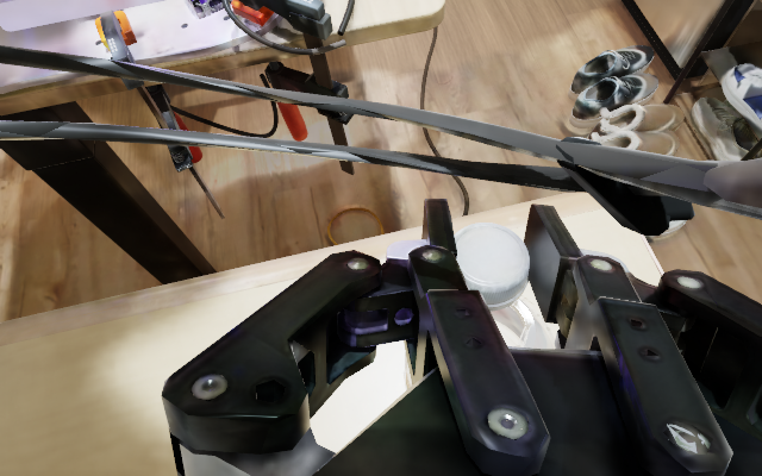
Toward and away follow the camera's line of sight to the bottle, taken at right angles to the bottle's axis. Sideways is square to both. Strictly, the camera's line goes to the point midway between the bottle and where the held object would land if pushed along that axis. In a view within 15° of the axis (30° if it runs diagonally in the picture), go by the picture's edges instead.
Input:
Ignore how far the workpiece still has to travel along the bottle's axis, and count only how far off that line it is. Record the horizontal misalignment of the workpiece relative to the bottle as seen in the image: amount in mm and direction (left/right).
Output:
9.1 mm left
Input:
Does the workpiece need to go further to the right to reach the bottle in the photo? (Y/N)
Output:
Y
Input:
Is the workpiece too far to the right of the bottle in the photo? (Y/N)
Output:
N
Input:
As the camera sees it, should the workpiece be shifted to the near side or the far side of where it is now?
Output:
the near side
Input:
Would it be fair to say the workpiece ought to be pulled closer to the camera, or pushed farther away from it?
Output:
pulled
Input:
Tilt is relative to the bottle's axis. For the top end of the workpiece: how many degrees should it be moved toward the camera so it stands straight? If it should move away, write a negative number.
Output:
+8°
